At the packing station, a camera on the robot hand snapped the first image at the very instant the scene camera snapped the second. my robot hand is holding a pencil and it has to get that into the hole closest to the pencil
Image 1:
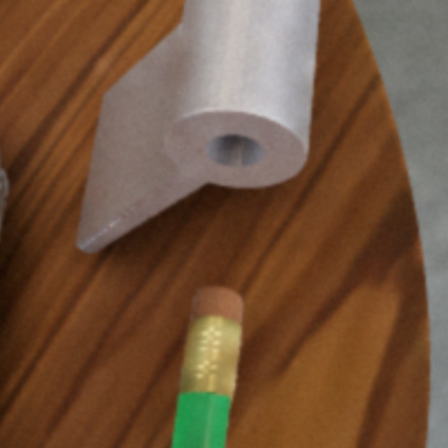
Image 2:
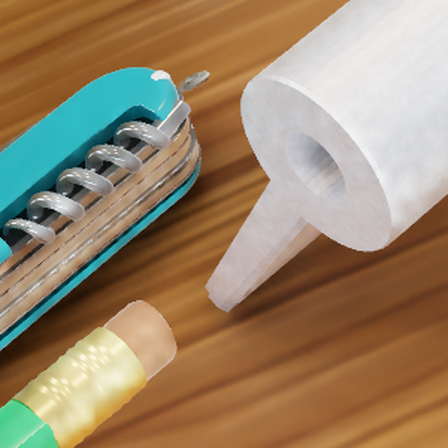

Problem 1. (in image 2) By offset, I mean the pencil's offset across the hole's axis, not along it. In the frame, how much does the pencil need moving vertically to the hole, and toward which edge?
2.5 mm, toward the top edge
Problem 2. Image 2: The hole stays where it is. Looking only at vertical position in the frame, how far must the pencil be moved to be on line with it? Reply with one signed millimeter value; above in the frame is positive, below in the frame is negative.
+2.5 mm
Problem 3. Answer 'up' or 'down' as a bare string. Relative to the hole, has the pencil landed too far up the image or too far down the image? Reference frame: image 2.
down
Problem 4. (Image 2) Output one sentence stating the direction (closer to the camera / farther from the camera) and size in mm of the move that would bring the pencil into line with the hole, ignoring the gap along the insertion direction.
Move it 2.7 mm closer to the camera.
